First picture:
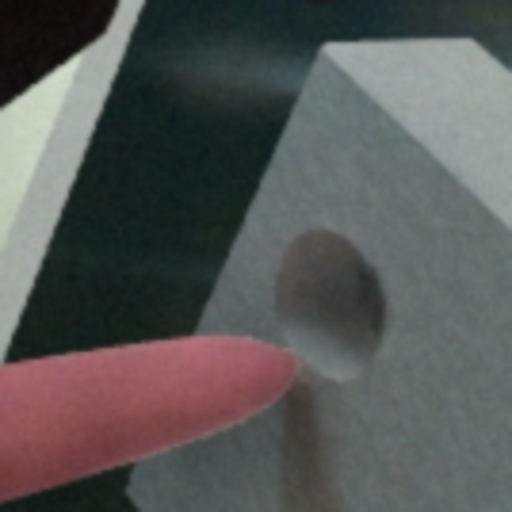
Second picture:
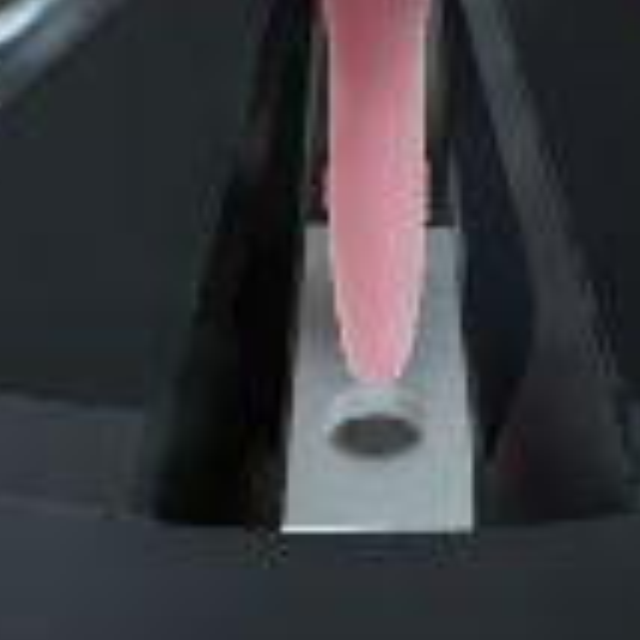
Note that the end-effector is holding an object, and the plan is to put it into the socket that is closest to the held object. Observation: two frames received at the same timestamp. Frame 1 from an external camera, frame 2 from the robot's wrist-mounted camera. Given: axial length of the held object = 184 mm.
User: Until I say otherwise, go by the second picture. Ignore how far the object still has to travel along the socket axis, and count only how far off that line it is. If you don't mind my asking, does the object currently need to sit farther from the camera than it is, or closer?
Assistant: closer
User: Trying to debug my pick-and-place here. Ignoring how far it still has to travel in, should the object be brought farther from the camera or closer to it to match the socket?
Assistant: Closer
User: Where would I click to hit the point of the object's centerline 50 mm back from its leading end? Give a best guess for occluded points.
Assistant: (376, 180)
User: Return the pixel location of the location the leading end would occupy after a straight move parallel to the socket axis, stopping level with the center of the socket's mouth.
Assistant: (377, 382)
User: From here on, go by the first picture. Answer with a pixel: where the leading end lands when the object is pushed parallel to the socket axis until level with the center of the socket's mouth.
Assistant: (299, 361)
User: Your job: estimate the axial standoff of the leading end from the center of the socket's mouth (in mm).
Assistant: 1.4 mm
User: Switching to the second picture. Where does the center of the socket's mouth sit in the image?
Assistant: (375, 421)
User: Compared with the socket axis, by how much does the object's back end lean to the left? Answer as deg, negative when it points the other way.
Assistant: -0.2
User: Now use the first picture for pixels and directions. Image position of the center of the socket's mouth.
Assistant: (327, 304)
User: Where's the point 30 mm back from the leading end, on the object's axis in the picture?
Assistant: (25, 428)
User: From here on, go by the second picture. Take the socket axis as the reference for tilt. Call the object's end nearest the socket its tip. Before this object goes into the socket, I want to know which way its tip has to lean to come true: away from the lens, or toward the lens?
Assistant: Away from the lens
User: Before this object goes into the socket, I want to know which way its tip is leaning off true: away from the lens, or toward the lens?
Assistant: Toward the lens
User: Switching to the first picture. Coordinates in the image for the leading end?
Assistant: (289, 363)
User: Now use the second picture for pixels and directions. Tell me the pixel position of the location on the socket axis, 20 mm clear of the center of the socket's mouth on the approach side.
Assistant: (374, 363)
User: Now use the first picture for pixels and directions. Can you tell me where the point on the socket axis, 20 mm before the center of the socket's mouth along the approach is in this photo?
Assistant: (161, 332)
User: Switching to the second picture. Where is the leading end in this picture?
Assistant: (377, 378)
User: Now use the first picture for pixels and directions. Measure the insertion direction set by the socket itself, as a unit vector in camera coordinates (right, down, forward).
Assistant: [0.77, -0.20, 0.61]
